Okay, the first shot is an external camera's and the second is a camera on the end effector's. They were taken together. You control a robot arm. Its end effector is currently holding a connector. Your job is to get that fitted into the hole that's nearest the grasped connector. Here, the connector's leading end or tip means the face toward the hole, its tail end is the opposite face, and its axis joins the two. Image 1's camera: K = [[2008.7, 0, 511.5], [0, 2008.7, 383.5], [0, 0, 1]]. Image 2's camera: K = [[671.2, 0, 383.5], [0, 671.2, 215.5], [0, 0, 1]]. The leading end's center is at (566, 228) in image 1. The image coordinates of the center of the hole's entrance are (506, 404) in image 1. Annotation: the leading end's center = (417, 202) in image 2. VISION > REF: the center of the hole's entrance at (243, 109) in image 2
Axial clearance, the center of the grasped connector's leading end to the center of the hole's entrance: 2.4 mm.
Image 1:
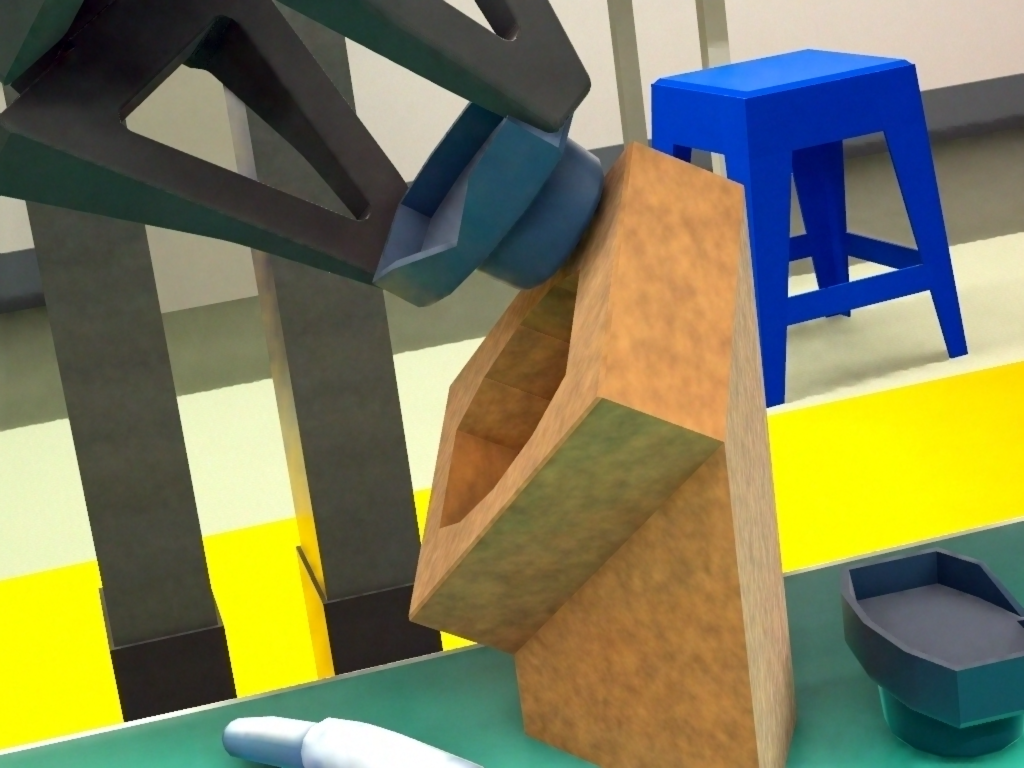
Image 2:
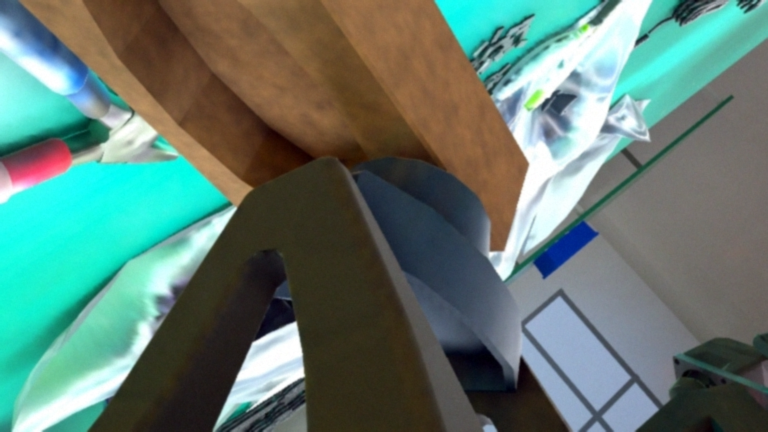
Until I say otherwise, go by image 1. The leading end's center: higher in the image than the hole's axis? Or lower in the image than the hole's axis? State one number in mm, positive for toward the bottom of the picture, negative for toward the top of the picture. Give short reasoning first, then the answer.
Leading end at (566, 228), hole at (506, 404)
Gap along the axis ≈ 2.4 mm
Pushed straight in, it lands at (578, 233)
Its miss has a component of 184.8 px toward the top of the picture
Scale that way ≈ 5.72 px/mm
Offset = 184.8 / 5.72 = 32.3 mm
Final answer: -32.3
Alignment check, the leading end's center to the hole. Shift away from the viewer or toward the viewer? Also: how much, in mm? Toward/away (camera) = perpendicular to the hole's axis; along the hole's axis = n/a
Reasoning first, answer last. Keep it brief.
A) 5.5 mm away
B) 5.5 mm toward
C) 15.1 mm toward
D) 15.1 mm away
Image 1: leading end at (566, 228), hole at (506, 404)
Image 2: leading end at (417, 202), hole at (243, 109)
Let g be the gap along the axis, d the offset away from image 1's camera, and s the offset downward in image 1
s ≈ -32.3 mm
In image 1 it looks 0.6 mm out along the axis: 0.97 g + 0.25 d + 0.01 s = 0.6
In image 2 it looks -2.0 mm out along the axis: 0.83 g - 0.51 d + 0.21 s = -2.0
Solving: g = 2.4 mm, d = -5.5 mm
Final answer: A
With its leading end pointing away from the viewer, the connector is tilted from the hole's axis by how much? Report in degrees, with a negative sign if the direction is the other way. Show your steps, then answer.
If it were straight, the connector would be seen about 75° from end-on
It's seen about 75° from end-on
Its tail end leans 75 - 75 = 0°
Final answer: 0
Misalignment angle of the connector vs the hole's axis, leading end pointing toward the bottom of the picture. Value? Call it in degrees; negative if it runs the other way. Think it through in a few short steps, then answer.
Leading end at (566, 228)
20 mm back along its center line: (466, 175)
If it were straight, that would be at (460, 187)
The difference has a component of 14.0 px toward the top of the picture
At about 5.88 px/mm, that's 14.0 / 5.88 = 2.4 mm
Its tail end leans asin(2.4 / 20) = 7° that way, so its leading end points toward the bottom of the picture
Final answer: 7
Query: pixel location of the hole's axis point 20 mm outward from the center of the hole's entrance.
(402, 366)
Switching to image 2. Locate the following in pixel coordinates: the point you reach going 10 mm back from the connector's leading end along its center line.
(405, 254)
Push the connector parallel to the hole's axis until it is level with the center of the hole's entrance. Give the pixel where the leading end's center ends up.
(421, 191)
